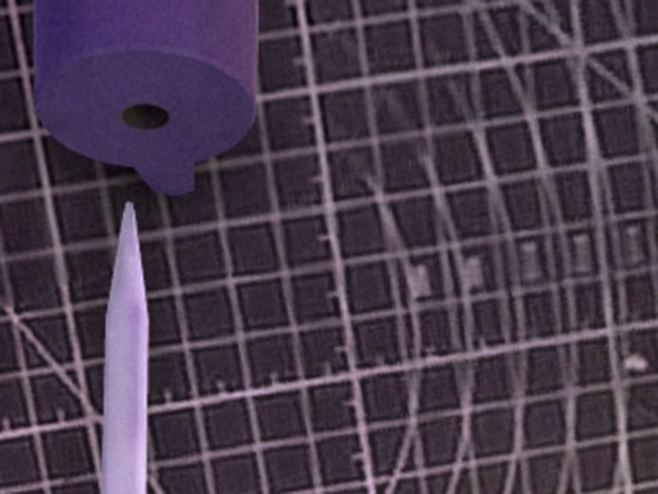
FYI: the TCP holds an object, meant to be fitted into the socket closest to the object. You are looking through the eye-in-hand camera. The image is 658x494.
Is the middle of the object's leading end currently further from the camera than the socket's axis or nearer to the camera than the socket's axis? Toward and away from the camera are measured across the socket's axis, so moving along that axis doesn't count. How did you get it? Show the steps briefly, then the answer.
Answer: Leading end at (129, 203), socket at (145, 117)
Gap along the axis ≈ 10.4 mm
Pushed straight in, it lands at (129, 130)
Its miss has a component of 14.4 px further from the camera
Scale that way ≈ 3.55 px/mm
Offset = 14.4 / 3.55 = 4.1 mm
=> Further

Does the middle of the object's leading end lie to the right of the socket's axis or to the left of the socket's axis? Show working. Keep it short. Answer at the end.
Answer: Leading end at (129, 203), socket at (145, 117)
Gap along the axis ≈ 10.4 mm
Pushed straight in, it lands at (129, 130)
Its miss has a component of 16.2 px to the left
Scale that way ≈ 6.8 px/mm
Offset = 16.2 / 6.8 = 2.4 mm
=> Left

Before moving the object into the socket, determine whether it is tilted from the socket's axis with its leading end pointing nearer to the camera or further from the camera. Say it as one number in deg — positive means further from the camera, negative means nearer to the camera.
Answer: 14

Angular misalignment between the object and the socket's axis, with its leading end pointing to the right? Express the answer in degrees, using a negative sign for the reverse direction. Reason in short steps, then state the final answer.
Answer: Leading end at (129, 203)
30 mm back along its center line: (126, 391)
If it were straight, that would be at (128, 406)
The difference has a component of 1.8 px to the left
At about 6.66 px/mm, that's 1.8 / 6.66 = 0.3 mm
Its rear end leans asin(0.3 / 30) = 1° that way, so its leading end points to the right
=> 1

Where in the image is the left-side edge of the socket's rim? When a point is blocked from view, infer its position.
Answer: (122, 116)

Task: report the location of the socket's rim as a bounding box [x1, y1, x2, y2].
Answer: [122, 104, 169, 129]

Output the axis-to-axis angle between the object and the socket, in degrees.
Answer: 14°
